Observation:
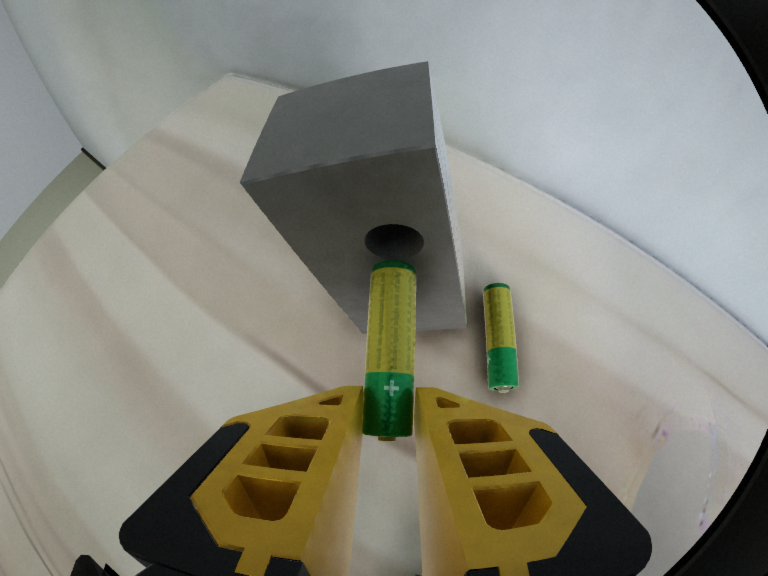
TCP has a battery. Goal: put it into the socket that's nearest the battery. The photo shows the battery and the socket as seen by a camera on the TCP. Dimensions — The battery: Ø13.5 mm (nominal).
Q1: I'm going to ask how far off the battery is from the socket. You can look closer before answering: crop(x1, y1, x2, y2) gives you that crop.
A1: crop(270, 200, 530, 460)
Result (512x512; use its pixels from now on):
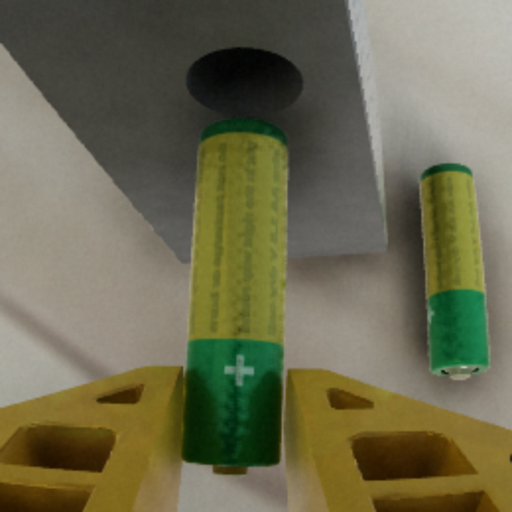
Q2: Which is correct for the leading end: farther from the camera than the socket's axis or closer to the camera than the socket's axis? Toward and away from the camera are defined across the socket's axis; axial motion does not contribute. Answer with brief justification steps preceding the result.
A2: Leading end at (243, 132), socket at (244, 84)
Gap along the axis ≈ 2.3 mm
Pushed straight in, it lands at (244, 119)
Its miss has a component of 35.4 px farther from the camera
Scale that way ≈ 3.77 px/mm
Offset = 35.4 / 3.77 = 9.4 mm
Answer: Farther
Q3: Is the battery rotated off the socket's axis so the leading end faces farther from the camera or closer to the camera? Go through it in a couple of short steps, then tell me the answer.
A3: If it were straight, the battery would be seen about 58° from end-on
It's seen about 66° from end-on
Its rear end leans 66 - 58 = 8° farther from the camera, so its leading end points closer to the camera
Answer: Closer
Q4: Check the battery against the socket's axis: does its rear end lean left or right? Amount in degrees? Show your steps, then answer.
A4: Leading end at (243, 132)
50 mm back along its center line: (230, 471)
If it were straight, that would be at (227, 470)
The difference has a component of 2.2 px right
At about 7.64 px/mm, that's 2.2 / 7.64 = 0.3 mm
Its rear end leans asin(0.3 / 50) = 0° that way
Answer: 0 degrees
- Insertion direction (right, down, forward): [0.05, -0.88, 0.47]
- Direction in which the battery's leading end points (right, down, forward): [0.04, -0.93, 0.36]
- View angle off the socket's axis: 54 degrees
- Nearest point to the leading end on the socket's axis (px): (243, 97)
